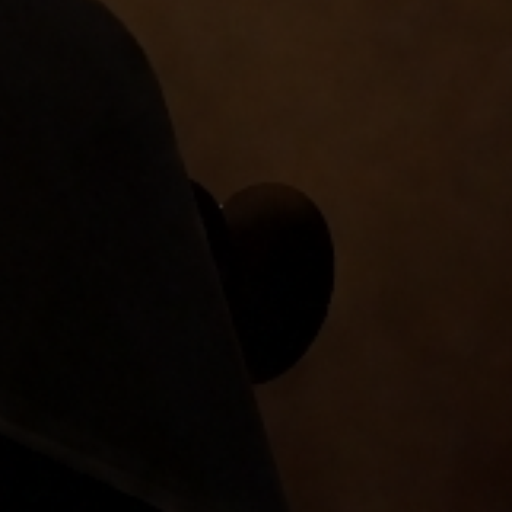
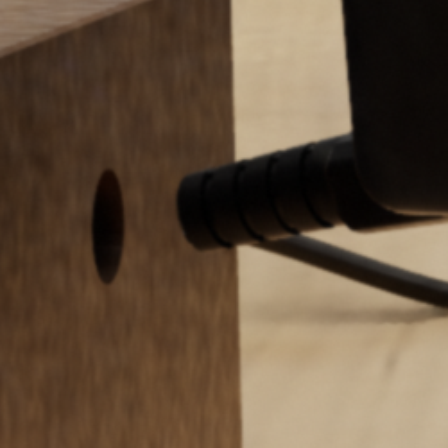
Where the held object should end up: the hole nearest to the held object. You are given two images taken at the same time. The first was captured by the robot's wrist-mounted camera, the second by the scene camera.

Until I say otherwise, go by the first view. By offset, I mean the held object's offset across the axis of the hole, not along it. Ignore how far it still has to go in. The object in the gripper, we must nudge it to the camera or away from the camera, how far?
Away from the camera, 2.6 mm.
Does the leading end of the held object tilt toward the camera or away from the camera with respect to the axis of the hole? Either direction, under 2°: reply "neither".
away
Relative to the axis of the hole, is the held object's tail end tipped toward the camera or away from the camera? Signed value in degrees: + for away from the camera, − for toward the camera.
-18
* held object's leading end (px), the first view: [169, 249]
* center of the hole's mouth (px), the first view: [256, 282]
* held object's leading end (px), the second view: [193, 214]
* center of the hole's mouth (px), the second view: [108, 226]
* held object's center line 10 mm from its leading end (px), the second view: [304, 188]
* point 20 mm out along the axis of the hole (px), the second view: [355, 230]
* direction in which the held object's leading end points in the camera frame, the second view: [-0.81, 0.21, 0.55]
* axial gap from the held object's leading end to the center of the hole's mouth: 7.6 mm
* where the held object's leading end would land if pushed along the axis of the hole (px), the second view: [100, 213]
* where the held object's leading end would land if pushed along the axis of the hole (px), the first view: [296, 294]
